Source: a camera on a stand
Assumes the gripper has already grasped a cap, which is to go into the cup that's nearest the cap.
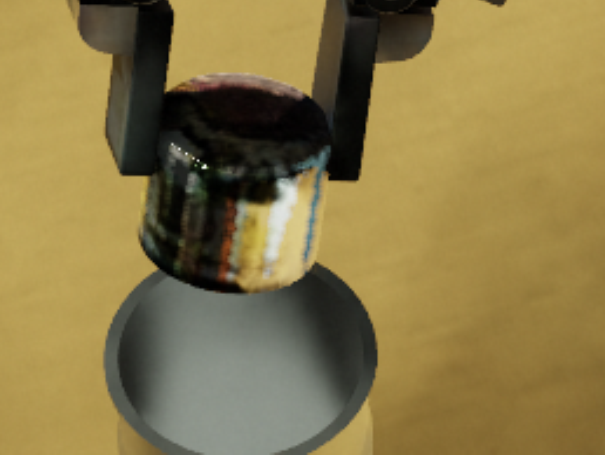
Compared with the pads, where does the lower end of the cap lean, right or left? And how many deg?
2° right

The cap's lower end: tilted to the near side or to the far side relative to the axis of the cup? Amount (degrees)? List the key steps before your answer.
Lower end at (227, 241)
30 mm back along its center line: (242, 121)
If it were straight, that would be at (221, 152)
The difference has a component of 35.1 px to the far side
At about 3.92 px/mm, that's 35.1 / 3.92 = 9.0 mm
Its top leans asin(9.0 / 30) = 17° that way, so its lower end points to the near side
Answer: 17° to the near side

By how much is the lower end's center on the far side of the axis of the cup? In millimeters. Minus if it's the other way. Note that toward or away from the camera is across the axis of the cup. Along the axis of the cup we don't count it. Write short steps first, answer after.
Lower end at (227, 241), cup at (240, 357)
Gap along the axis ≈ 32.7 mm
Pushed straight in, it lands at (232, 333)
Its miss has a component of 24.5 px to the far side
Scale that way ≈ 3.89 px/mm
Offset = 24.5 / 3.89 = 6.3 mm
Answer: 6.3

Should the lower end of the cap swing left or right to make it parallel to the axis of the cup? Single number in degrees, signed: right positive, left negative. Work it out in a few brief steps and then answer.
Lower end at (227, 241)
30 mm back along its center line: (242, 121)
If it were straight, that would be at (221, 152)
The difference has a component of 22.5 px right
At about 4.95 px/mm, that's 22.5 / 4.95 = 4.5 mm
Its top leans asin(4.5 / 30) = 9° that way, so its lower end points left
Answer: 9
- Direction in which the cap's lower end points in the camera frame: [-0.11, 0.85, 0.52]
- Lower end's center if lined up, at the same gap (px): (235, 265)
